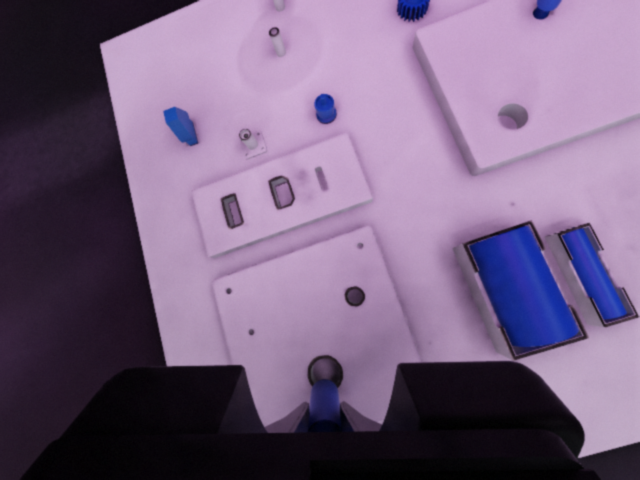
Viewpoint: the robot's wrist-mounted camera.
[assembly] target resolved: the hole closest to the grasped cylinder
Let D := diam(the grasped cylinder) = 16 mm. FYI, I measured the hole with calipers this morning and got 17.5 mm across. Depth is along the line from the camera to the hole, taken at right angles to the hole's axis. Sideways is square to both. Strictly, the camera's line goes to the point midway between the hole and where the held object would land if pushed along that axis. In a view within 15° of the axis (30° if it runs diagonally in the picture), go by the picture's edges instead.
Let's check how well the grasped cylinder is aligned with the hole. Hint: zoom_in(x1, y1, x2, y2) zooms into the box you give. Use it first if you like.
zoom_in(270, 340, 380, 450)
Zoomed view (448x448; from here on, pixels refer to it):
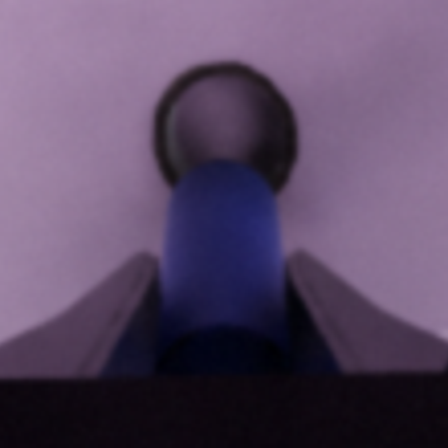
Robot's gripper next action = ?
Tilt the grasped cylinder's rear end 8° left, pivoting on its leading end. Move the grasped cylinder 0.0037 m left and 0.0083 m to the near side. Then slide it straight in.
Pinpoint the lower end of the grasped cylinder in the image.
[222, 216]
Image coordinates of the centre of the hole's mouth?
[225, 138]
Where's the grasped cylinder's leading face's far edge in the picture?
[200, 270]
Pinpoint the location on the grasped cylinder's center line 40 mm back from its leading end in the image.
[224, 362]
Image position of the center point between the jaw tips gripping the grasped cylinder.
[216, 284]
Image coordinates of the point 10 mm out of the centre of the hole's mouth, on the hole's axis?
[216, 159]
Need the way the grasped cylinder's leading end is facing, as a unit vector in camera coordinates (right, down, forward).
[0.01, 0.10, 0.99]
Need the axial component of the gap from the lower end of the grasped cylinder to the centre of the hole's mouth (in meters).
0.0048 m
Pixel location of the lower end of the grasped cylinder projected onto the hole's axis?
[221, 148]
